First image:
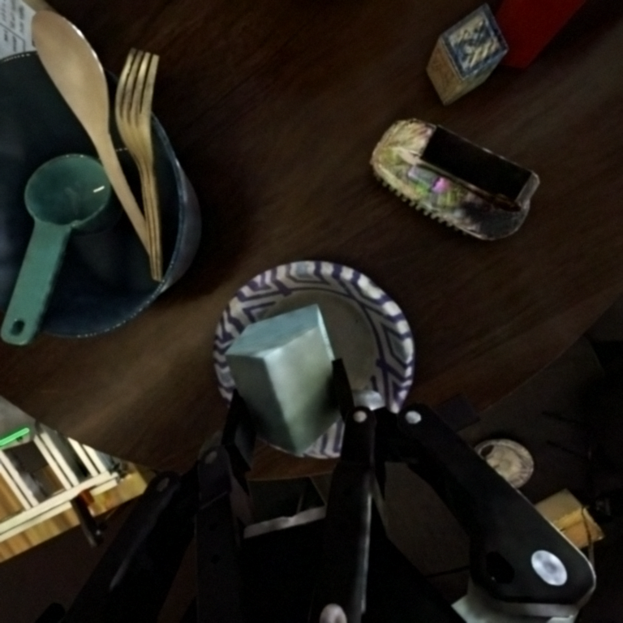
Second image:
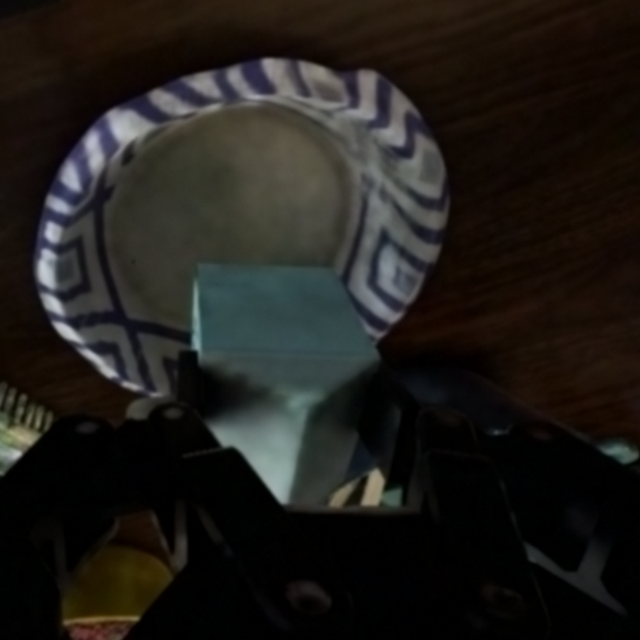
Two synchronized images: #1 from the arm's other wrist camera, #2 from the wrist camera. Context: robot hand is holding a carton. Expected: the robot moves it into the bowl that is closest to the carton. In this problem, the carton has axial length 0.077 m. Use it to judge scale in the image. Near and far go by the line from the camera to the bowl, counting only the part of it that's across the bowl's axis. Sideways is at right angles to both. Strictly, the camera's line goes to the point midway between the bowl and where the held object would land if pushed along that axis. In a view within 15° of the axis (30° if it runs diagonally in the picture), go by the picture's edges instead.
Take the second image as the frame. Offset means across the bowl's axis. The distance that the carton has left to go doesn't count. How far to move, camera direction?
19 mm toward the camera.
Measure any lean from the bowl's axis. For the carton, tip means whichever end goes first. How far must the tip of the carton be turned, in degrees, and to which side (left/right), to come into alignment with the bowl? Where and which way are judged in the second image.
3 degrees, left
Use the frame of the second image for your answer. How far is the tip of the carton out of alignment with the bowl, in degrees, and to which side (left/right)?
3 degrees, right
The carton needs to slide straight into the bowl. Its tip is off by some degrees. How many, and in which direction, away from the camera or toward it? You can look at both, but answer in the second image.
8 degrees, away from the camera.
